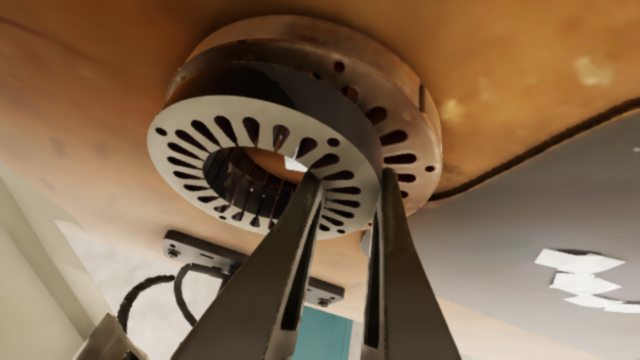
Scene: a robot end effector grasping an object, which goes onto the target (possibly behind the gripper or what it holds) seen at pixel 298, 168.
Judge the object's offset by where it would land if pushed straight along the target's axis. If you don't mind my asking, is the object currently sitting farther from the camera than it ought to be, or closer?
closer
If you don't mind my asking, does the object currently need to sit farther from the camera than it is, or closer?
farther
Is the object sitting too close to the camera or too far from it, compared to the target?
Too close
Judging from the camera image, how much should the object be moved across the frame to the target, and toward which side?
11.1 mm toward the right
